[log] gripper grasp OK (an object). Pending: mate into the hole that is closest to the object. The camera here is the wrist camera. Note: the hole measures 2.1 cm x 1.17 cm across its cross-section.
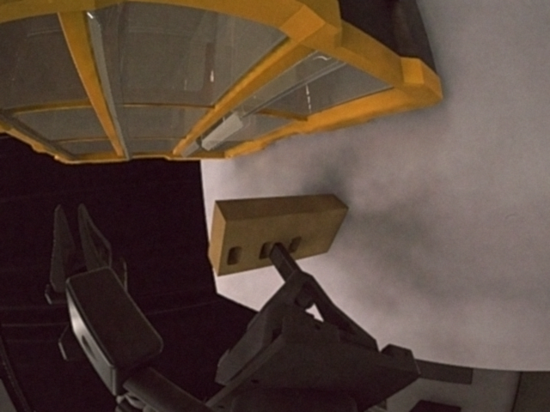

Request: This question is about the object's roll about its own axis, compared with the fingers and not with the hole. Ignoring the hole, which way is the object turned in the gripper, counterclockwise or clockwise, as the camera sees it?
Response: It's turned counterclockwise in the gripper.
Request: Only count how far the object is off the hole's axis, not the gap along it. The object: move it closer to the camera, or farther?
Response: Closer
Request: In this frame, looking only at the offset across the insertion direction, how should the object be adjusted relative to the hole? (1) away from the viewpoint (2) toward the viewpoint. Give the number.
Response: 2
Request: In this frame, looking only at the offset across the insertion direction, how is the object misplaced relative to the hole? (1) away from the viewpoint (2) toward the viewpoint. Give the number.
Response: 1
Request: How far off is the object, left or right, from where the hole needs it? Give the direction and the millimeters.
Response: 6 mm right
